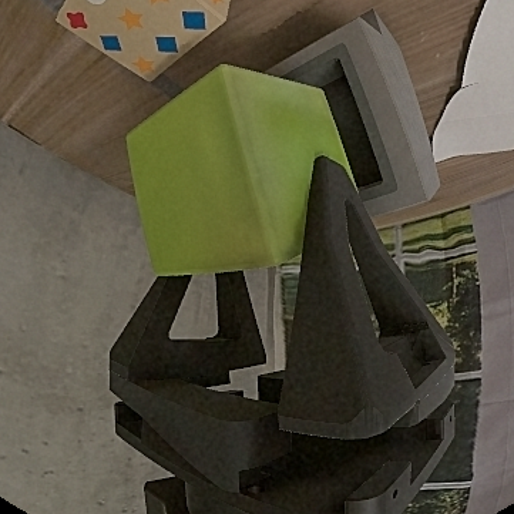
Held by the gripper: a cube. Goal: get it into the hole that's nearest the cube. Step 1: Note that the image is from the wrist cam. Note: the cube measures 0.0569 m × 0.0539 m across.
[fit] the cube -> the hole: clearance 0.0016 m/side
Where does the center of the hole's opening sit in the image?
(303, 142)

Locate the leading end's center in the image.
(288, 173)

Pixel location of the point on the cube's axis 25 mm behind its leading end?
(249, 178)

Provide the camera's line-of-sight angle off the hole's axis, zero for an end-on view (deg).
30.8

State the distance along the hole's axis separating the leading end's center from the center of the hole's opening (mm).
12

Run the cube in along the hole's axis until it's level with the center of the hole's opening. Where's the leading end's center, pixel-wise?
(302, 170)

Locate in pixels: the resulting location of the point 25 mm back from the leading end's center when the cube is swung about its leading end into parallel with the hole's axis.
(250, 181)

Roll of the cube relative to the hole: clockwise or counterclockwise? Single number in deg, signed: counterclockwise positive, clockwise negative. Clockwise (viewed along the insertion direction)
1.2

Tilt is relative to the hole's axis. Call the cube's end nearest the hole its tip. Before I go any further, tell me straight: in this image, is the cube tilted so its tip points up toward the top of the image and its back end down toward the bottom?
No

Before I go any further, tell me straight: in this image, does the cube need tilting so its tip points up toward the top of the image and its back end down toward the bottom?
Yes

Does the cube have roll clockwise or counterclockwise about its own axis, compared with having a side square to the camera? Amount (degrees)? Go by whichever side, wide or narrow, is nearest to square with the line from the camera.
10.1° counterclockwise

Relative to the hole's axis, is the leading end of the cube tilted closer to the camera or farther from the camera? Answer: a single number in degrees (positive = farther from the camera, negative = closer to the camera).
-0.4

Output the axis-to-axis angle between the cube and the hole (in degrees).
1.8
